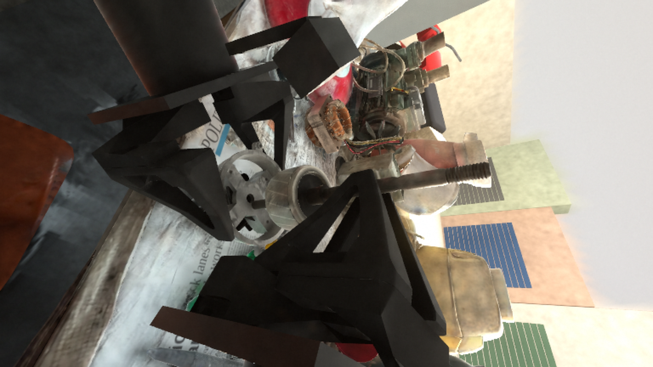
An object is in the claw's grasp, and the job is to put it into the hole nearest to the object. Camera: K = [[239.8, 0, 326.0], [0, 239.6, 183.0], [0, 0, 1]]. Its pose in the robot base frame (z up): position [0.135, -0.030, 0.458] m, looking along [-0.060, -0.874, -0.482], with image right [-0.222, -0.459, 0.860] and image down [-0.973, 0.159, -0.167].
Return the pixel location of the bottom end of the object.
(255, 205)

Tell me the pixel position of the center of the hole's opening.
(250, 198)

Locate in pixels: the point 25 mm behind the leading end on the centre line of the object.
(274, 202)

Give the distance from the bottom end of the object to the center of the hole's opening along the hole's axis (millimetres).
2

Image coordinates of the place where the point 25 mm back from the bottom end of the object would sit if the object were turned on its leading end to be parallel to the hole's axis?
(277, 201)

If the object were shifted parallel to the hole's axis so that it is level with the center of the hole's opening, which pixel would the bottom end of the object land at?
(253, 205)

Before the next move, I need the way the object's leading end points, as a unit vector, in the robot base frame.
[0.00, -0.14, -0.99]

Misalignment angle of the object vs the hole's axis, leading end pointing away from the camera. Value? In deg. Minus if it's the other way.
8

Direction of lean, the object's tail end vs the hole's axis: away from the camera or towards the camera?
Towards

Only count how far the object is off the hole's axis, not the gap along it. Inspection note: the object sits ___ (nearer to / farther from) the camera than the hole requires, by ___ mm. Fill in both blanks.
Farther from, 2 mm

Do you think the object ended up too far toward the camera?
No

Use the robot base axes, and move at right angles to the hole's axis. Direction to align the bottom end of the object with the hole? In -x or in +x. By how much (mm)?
7 mm +x

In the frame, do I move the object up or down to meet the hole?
up

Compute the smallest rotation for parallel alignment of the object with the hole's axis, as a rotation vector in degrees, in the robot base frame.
[8, 0, 0]

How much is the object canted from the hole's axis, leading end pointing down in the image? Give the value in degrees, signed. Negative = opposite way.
-1

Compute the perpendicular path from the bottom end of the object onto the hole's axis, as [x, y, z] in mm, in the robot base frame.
[6.5, 1.8, 0.0]
